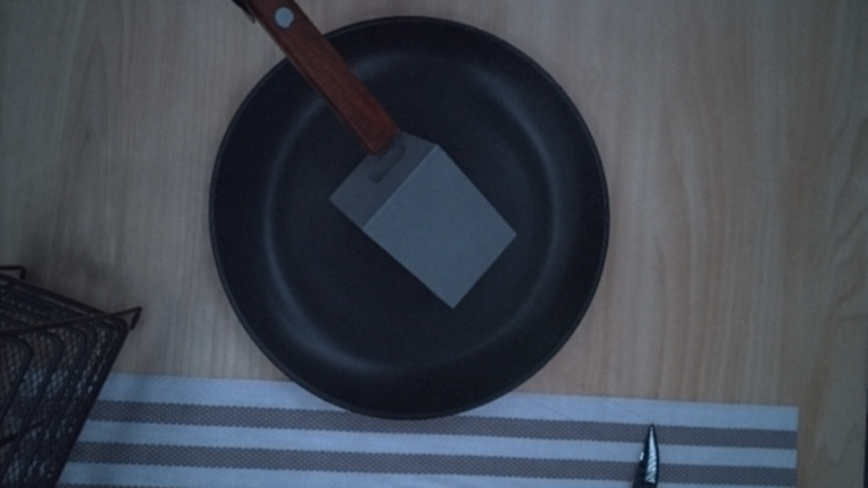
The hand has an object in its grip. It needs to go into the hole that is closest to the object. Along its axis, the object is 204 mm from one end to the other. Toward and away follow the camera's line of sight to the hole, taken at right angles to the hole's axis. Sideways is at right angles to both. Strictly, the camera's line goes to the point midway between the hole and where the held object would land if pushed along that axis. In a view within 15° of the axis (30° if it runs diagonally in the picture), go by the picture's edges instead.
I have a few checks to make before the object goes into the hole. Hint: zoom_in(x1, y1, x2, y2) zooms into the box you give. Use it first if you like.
zoom_in(210, 0, 460, 250)
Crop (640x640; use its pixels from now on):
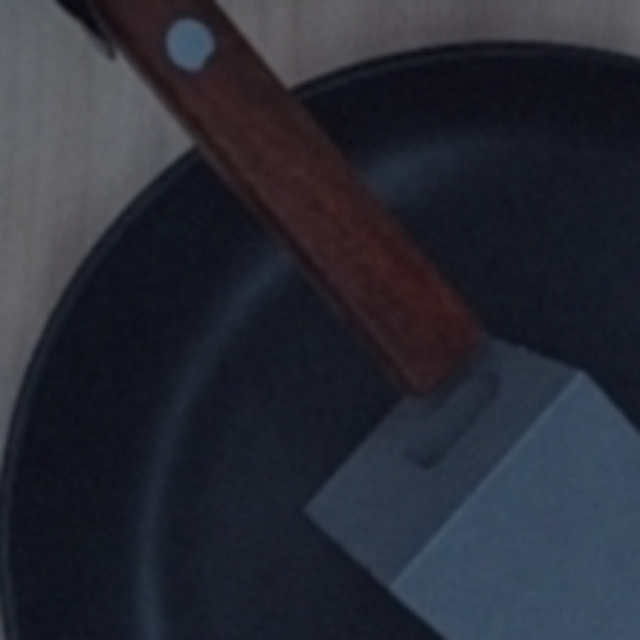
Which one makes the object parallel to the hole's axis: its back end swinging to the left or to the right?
left
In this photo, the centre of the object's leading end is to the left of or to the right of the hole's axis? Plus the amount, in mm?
5.3 mm right
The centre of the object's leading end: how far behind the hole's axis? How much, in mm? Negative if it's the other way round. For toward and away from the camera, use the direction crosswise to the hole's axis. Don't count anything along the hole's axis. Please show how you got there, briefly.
Leading end at x=447, y=366, hole at x=453, y=418
Gap along the axis ≈ 3.6 mm
Pushed straight in, it lands at x=461, y=380
Its miss has a component of 21.5 px away from the viewer
Scale that way ≈ 2.5 px/mm
Offset = 21.5 / 2.5 = 8.6 mm
Final answer: 8.6
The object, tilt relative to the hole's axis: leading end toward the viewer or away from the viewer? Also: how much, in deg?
4° toward
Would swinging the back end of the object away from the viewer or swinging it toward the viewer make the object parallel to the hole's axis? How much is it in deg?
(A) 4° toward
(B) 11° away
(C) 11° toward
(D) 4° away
A
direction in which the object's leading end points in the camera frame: [0.57, 0.65, 0.51]
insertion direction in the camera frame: [0.60, 0.57, 0.57]
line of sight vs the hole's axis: 65°
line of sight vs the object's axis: 71°
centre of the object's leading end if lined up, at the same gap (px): x=439, y=403
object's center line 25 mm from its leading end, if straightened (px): x=343, y=258
